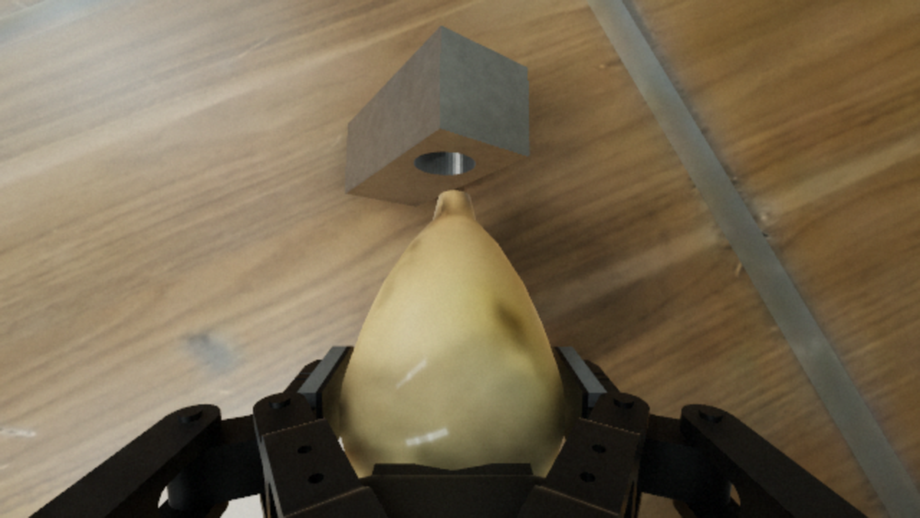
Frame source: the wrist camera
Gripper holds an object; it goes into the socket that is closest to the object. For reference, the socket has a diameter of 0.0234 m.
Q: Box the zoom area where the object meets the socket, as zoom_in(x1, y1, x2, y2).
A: zoom_in(320, 70, 660, 410)
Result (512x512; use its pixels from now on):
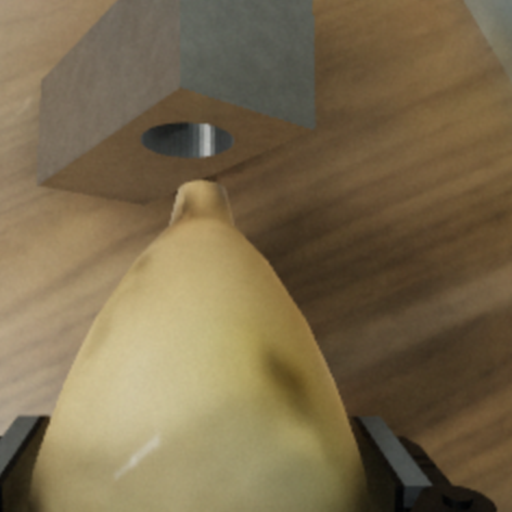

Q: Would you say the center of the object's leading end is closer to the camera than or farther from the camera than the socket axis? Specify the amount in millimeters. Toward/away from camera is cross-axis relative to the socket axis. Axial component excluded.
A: Closer, 0.1 mm

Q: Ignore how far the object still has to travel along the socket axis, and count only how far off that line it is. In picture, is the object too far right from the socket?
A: Yes

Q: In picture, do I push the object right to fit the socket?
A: No

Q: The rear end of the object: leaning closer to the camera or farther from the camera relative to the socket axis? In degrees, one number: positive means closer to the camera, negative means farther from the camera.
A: +9.4
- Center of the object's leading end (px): (202, 188)
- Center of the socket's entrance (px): (187, 141)
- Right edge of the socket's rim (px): (233, 142)
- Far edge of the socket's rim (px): (187, 157)
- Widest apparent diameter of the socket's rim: 94 px
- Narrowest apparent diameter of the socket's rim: 35 px
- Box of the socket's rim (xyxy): [140, 122, 233, 157]
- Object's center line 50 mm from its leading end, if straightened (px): (200, 393)
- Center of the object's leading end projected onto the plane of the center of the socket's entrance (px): (202, 141)
